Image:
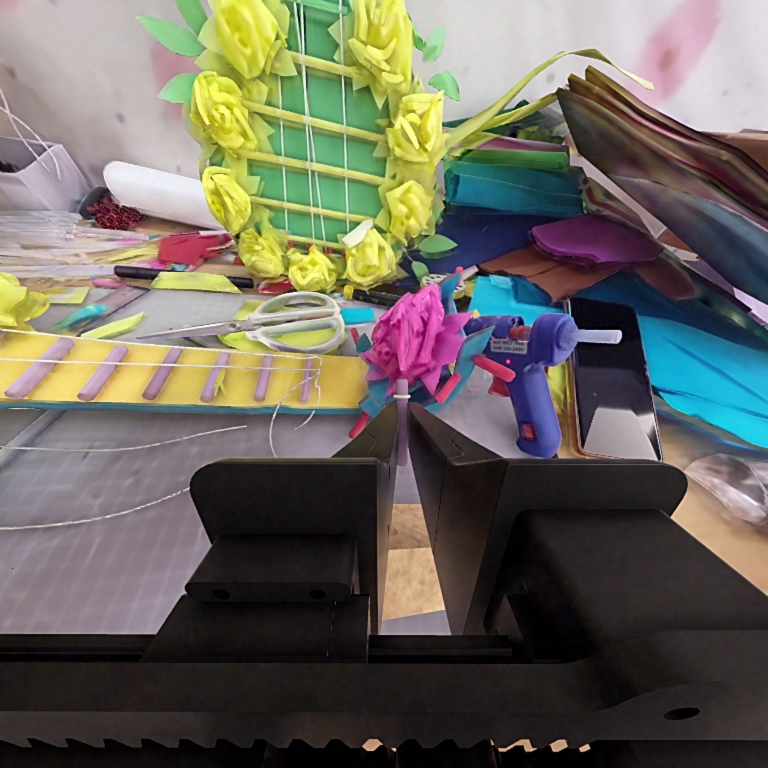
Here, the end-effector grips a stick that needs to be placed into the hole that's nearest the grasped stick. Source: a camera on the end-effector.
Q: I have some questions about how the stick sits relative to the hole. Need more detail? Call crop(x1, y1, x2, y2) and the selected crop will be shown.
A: crop(320, 380, 500, 560)
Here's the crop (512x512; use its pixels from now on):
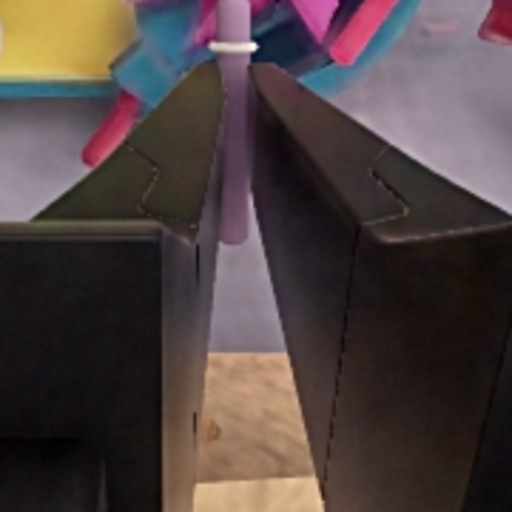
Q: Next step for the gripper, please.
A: Swing the stick's back end 10.5° right and 4.6° to the far side, pivoting on its leading end. Shift the stick 5.9 mm to the near side. Then push it straight in.
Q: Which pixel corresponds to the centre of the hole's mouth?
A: (198, 427)
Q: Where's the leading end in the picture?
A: (231, 240)
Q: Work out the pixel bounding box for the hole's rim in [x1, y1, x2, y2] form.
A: [175, 413, 221, 442]
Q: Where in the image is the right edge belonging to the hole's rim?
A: (221, 434)
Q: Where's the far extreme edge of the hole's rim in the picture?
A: (200, 414)
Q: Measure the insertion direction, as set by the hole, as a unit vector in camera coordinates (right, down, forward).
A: [-0.20, 0.98, -0.03]
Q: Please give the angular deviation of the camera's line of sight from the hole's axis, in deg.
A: 60.6°
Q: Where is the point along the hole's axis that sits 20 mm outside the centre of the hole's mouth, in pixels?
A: (223, 298)
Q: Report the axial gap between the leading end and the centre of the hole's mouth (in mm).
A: 27.3 mm
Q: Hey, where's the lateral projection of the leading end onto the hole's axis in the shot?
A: (232, 252)
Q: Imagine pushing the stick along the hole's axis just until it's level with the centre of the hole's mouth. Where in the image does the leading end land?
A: (199, 406)
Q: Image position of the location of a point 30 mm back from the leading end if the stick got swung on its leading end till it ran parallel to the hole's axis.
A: (266, 61)
